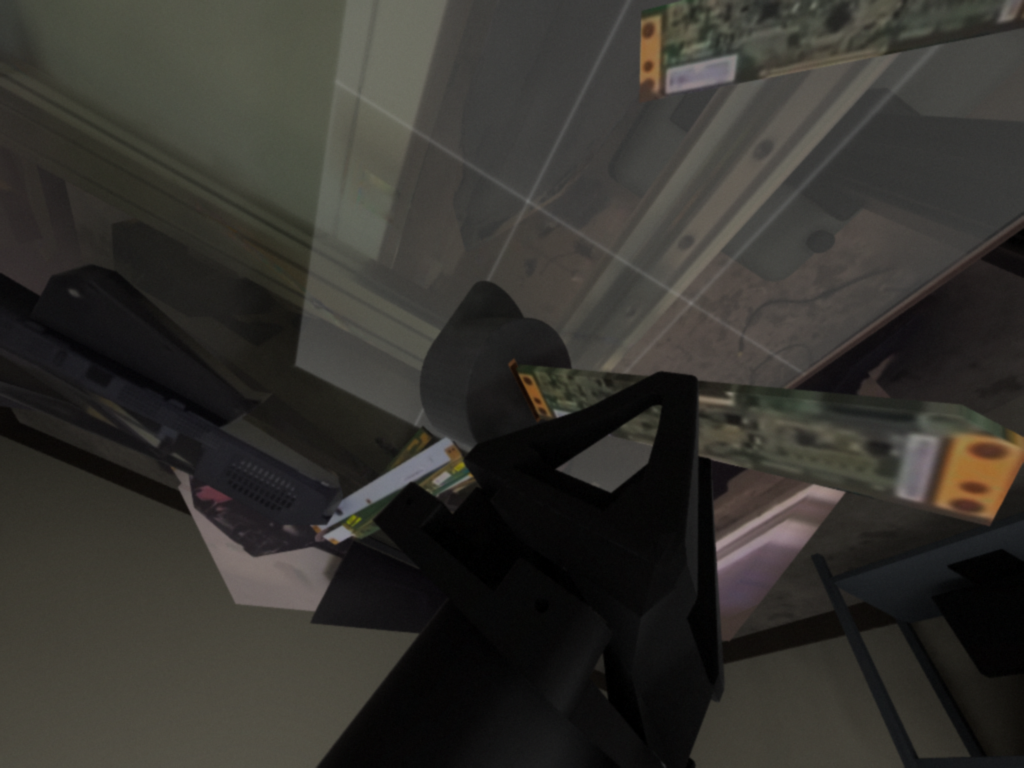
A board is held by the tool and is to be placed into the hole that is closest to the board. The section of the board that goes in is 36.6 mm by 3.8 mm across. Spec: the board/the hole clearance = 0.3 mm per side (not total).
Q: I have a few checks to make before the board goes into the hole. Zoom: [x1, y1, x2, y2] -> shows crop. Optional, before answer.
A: [420, 170, 820, 570]
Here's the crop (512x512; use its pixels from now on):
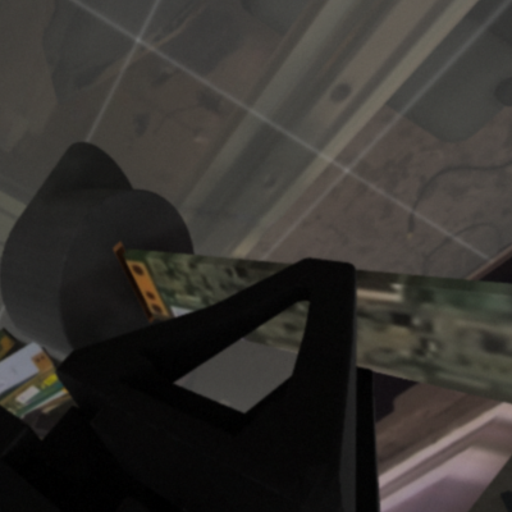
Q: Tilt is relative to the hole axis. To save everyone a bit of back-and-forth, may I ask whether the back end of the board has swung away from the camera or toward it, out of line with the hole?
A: Away
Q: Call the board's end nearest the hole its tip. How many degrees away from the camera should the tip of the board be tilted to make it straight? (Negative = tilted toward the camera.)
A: 2°
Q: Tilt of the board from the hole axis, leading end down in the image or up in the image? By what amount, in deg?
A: 2° down
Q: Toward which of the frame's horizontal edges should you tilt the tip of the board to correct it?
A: Toward the top edge
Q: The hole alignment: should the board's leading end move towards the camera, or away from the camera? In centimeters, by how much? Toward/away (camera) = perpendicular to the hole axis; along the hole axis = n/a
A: 0.2 cm towards
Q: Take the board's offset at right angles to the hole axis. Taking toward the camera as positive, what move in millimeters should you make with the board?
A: 2 mm
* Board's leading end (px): (141, 285)
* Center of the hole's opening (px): (136, 284)
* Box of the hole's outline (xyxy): [115, 245, 154, 319]
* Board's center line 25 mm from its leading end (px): (188, 293)
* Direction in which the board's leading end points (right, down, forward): [-0.70, -0.11, 0.71]
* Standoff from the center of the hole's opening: 0.1 cm
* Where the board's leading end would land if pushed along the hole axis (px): (139, 284)
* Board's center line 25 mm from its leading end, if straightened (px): (186, 295)
